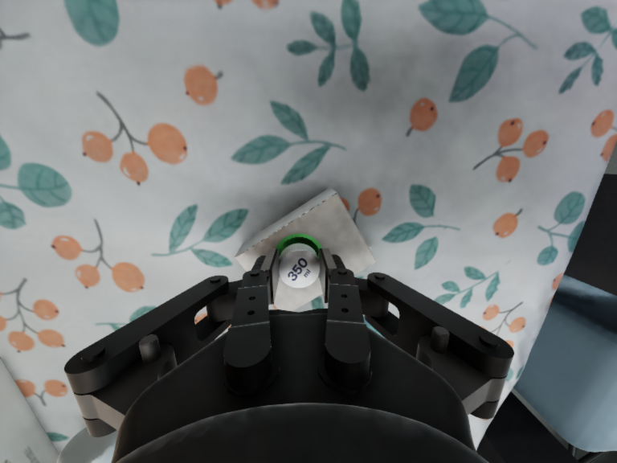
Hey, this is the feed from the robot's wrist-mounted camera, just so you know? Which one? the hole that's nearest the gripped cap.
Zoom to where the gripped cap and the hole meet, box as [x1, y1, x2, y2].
[250, 220, 350, 320]
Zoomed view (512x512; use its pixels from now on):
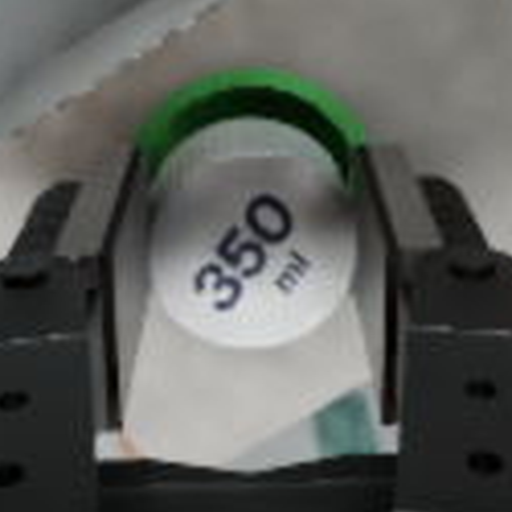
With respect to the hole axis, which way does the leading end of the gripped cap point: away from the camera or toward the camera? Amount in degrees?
away, 1.9°
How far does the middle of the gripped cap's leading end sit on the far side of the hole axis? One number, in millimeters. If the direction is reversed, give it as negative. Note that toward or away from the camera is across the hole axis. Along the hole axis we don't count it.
3
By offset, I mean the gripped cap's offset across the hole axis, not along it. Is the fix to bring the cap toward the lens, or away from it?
Toward the lens, 3 mm.
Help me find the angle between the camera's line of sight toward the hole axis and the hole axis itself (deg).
24.7°
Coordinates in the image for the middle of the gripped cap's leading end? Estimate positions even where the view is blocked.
(248, 212)
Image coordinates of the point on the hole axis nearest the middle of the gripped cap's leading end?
(250, 196)
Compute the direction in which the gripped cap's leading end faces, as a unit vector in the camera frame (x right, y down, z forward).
[-0.09, -0.27, 0.96]
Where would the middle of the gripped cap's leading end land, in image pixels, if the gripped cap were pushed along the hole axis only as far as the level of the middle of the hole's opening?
(247, 205)
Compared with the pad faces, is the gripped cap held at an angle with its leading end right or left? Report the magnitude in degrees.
left, 3.1°
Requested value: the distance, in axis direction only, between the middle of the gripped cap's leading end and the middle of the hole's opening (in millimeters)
2 mm
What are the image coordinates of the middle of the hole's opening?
(249, 189)
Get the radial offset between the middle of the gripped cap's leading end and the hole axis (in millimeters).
3 mm
